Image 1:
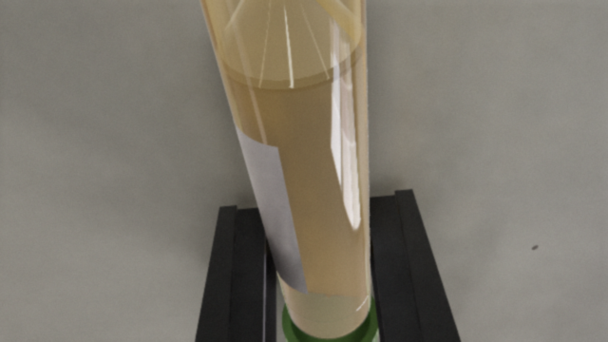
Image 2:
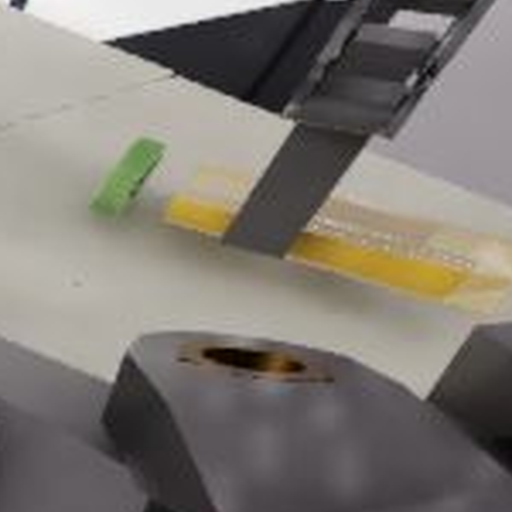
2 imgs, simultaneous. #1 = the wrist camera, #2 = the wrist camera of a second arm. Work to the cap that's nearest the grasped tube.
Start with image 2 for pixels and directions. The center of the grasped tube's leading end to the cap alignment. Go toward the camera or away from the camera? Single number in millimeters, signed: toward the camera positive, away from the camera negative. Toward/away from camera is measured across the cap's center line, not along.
-1.2

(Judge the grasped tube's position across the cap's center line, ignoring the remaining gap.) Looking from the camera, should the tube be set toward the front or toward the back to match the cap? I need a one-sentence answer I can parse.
It should be set toward the back.

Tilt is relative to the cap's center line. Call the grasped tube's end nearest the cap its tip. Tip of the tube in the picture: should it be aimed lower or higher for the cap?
higher

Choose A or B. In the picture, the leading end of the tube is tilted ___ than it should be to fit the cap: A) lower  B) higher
A

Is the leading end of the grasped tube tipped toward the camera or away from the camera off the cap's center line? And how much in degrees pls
1 degree away

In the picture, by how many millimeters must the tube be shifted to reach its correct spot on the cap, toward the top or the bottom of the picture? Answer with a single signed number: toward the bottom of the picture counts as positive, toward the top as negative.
+2.5 mm

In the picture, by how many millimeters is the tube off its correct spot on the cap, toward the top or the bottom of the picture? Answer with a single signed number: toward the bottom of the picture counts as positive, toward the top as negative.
-2.5 mm
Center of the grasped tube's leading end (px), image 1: (328, 298)
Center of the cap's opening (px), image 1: (330, 315)
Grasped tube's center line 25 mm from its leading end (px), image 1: (322, 258)
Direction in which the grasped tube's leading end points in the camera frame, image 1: [0.11, 0.65, 0.75]
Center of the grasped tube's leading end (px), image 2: (181, 190)
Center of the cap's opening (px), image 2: (140, 182)
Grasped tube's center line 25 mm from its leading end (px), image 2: (246, 207)
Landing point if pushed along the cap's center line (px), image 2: (144, 176)
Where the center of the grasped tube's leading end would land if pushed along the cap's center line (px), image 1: (331, 323)
